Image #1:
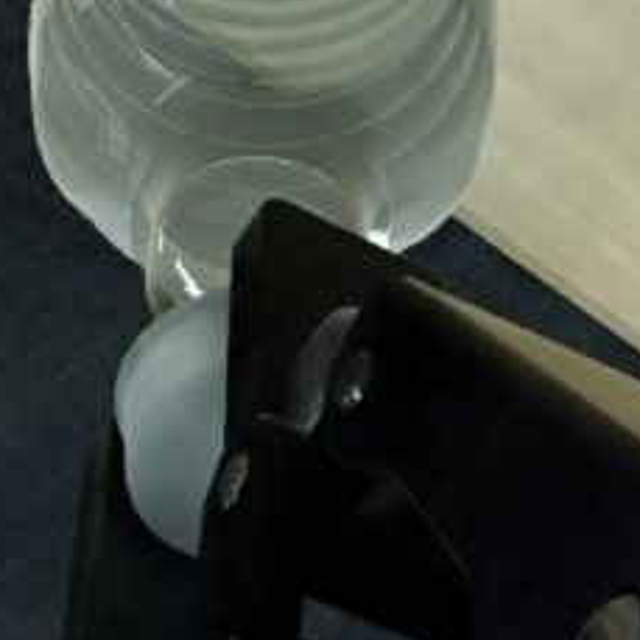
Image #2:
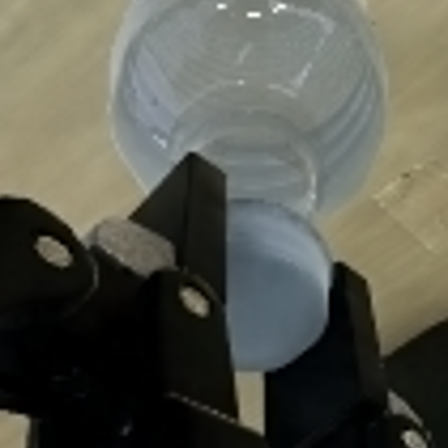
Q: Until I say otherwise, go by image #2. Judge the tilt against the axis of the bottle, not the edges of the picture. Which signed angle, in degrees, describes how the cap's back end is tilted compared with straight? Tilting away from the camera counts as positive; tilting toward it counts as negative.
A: +4°

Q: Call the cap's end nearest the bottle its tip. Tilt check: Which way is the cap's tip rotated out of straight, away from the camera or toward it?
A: The tip is rotated 4° toward the camera.

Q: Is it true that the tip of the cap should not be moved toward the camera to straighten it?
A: Yes

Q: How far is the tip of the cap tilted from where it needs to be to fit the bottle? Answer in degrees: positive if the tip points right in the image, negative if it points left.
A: +2°

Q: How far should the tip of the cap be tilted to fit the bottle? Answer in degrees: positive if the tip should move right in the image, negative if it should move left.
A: -2°
